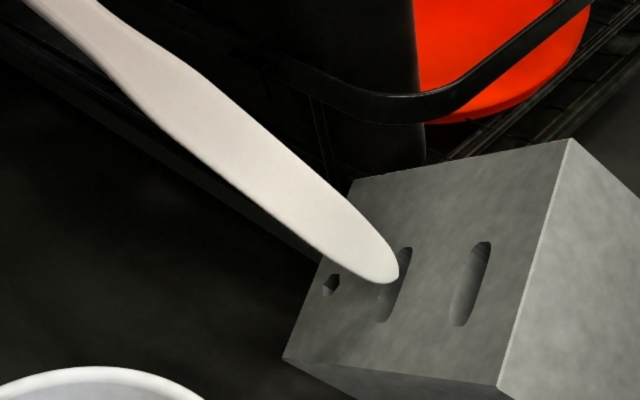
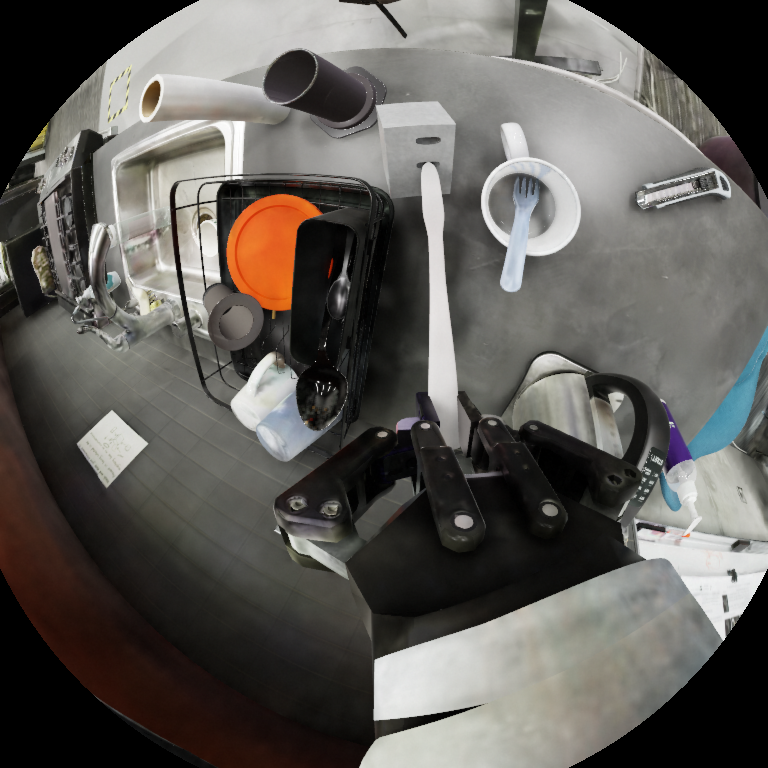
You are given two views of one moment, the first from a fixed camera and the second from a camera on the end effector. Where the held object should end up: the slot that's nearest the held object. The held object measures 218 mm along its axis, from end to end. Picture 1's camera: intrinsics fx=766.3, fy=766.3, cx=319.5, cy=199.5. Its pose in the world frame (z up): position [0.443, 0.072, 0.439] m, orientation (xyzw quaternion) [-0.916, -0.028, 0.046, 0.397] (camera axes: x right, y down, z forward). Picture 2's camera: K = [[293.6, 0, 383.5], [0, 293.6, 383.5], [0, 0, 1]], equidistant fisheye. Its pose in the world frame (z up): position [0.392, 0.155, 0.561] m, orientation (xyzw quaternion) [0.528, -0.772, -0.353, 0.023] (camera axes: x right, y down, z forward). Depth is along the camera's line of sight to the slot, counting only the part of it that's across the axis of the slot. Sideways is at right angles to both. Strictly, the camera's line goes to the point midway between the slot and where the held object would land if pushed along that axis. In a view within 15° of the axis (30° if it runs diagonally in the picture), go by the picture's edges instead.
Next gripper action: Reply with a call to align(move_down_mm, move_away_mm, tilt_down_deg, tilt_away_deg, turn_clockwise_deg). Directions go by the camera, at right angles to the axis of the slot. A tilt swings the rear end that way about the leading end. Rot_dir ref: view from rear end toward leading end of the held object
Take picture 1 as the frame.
align(1.8, 3.6, 5, -9, 0)
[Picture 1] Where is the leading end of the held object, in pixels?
x=396, y=277
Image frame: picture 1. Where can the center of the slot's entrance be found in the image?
x=392, y=284
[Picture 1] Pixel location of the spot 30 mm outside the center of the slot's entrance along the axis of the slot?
x=296, y=222
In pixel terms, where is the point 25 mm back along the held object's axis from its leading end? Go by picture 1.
x=315, y=212
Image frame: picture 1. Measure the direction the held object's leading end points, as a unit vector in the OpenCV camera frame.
[0.74, 0.60, 0.32]
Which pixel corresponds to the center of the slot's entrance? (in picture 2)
x=428, y=165
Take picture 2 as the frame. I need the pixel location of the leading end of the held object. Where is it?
x=428, y=163
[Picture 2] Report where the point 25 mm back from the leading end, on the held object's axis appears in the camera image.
x=430, y=181
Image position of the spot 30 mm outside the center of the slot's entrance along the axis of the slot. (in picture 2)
x=436, y=184
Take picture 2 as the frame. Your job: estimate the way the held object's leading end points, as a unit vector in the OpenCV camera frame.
[0.02, -0.98, 0.17]
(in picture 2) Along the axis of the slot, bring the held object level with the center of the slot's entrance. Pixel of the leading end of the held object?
x=427, y=161
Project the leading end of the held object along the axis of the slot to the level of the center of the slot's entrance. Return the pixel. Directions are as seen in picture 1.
x=404, y=282
